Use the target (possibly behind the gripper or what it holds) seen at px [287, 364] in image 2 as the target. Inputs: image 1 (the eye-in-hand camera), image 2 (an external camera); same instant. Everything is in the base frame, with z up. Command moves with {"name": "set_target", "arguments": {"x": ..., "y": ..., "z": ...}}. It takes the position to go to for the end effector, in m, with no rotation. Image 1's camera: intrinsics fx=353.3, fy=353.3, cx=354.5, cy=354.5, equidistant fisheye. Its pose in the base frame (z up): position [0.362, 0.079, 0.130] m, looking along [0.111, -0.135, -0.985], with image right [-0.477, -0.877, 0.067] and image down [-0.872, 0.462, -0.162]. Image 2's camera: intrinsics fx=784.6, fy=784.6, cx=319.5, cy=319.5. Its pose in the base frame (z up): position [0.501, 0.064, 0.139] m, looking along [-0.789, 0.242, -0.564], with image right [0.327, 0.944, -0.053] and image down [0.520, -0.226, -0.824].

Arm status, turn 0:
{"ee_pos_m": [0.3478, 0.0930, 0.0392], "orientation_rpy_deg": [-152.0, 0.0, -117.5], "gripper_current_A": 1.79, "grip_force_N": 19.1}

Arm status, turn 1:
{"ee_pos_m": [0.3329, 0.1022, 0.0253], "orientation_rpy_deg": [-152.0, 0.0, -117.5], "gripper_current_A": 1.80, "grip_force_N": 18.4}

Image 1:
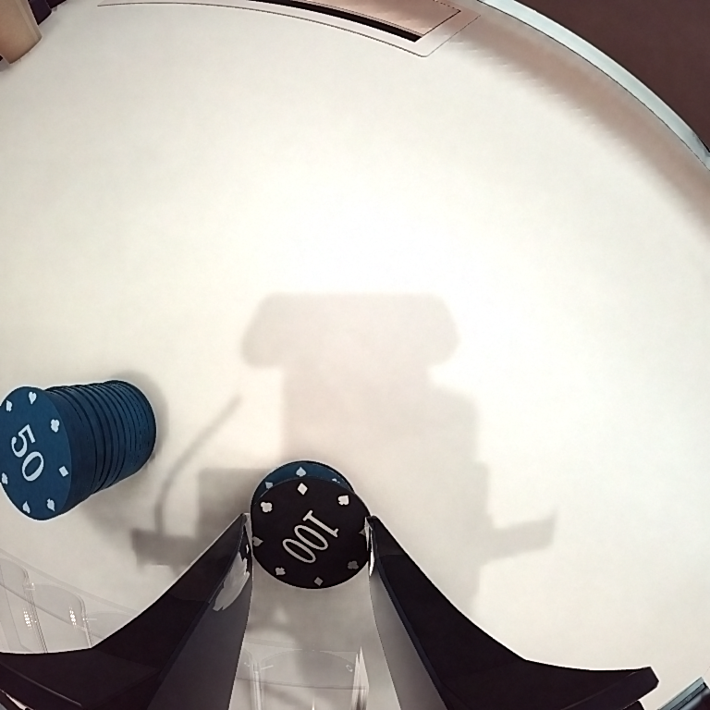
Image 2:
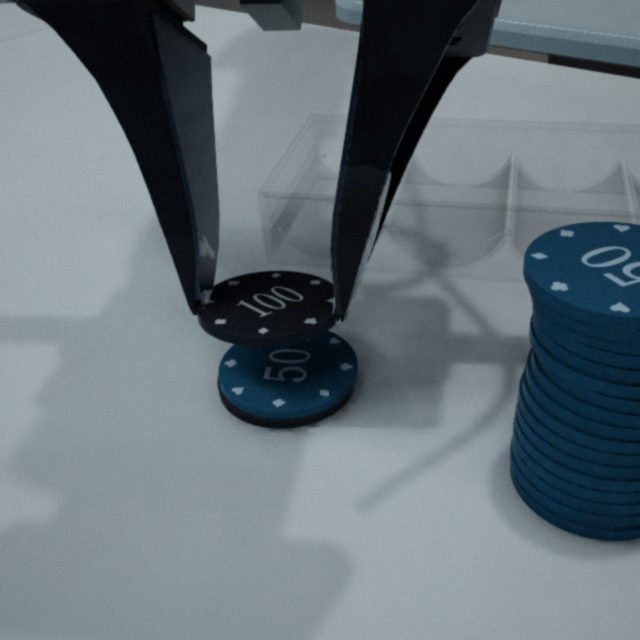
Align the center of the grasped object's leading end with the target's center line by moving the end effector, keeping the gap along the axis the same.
{"name": "set_target", "arguments": {"x": 0.3351, "y": 0.1049, "z": 0.0253}}
